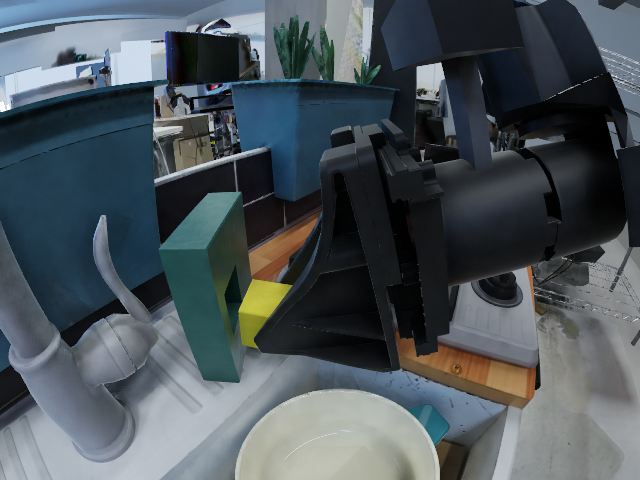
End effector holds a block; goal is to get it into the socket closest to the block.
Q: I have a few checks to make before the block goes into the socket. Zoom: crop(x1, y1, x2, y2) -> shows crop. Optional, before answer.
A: crop(150, 200, 320, 370)
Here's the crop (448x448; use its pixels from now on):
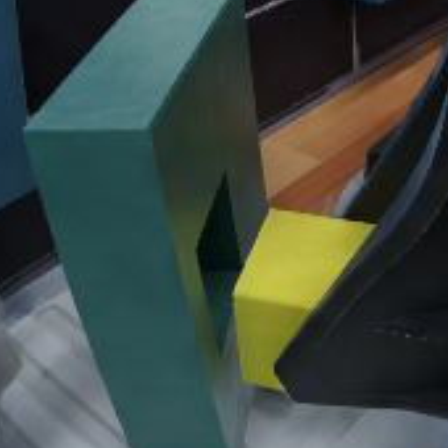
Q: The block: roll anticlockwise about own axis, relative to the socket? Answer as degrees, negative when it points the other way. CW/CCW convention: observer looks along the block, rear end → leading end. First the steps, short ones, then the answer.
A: Across its leading end, its midline runs from [236, 341] to [272, 254]
Matched to the socket, that would run from [236, 339] to [272, 256]
So it's rolled about 3° anticlockwise
Answer: 3
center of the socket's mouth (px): [221, 262]
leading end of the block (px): [255, 295]
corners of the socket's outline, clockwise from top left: [225, 168], [243, 272], [220, 358], [195, 249]
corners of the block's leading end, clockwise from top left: [270, 207], [275, 297], [242, 384], [231, 293]
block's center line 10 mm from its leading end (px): [298, 303]
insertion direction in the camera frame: [-1.00, 0.01, -0.04]
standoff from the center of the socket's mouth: 6.1 mm
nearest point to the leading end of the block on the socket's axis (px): [248, 262]
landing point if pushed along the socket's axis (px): [229, 295]
